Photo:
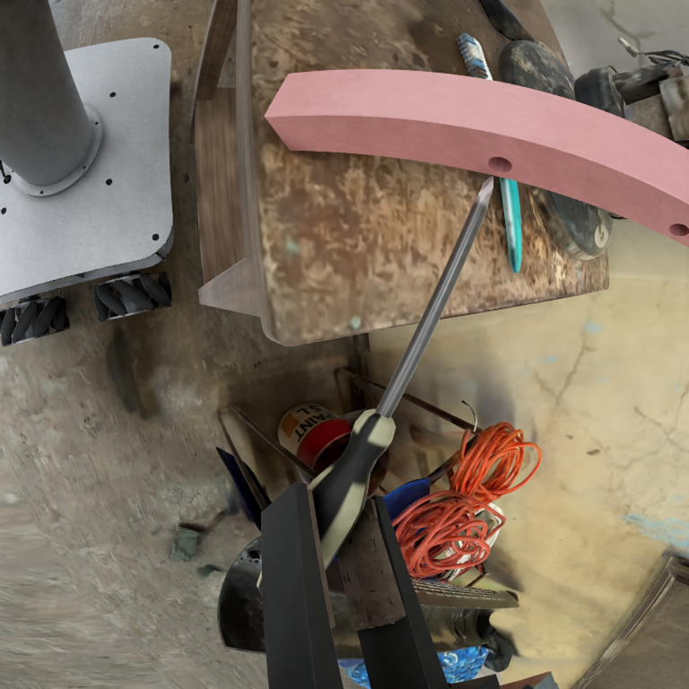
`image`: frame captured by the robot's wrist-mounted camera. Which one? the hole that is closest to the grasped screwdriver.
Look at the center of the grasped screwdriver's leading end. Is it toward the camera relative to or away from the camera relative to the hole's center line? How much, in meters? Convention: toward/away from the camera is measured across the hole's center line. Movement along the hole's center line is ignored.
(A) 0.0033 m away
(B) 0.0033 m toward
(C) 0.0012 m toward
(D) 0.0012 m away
A
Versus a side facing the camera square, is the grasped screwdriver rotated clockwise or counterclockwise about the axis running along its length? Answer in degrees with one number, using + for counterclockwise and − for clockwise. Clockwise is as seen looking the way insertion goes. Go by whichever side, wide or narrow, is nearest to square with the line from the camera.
6.8
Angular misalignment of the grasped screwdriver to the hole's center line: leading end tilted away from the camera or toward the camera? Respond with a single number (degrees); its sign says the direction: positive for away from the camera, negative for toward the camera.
-0.5
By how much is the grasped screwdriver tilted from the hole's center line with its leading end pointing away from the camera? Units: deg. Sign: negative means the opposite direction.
-0.5
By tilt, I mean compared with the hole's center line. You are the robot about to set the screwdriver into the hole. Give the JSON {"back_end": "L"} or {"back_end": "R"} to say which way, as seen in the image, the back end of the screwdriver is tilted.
{"back_end": "L"}
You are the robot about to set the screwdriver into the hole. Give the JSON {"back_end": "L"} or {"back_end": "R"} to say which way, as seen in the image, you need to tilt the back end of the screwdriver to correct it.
{"back_end": "R"}
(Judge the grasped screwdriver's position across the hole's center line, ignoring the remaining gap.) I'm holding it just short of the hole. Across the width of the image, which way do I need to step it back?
To the right.
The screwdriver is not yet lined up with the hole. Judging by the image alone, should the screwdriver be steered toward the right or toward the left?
Toward the right
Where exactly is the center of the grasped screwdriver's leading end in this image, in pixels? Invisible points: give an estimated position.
x=491, y=177
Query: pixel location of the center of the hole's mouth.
x=500, y=164
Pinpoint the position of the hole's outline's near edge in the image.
x=501, y=157
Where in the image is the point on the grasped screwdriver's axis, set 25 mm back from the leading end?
x=469, y=232
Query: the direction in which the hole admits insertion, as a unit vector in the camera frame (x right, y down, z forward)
[0.30, -0.95, 0.02]
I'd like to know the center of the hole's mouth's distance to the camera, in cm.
12.9 cm
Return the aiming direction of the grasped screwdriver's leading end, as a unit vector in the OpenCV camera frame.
[0.44, -0.90, -0.04]
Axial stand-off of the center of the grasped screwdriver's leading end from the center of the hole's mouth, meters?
0.0041 m
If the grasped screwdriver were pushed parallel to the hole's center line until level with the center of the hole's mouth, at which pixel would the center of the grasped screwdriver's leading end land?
x=493, y=168
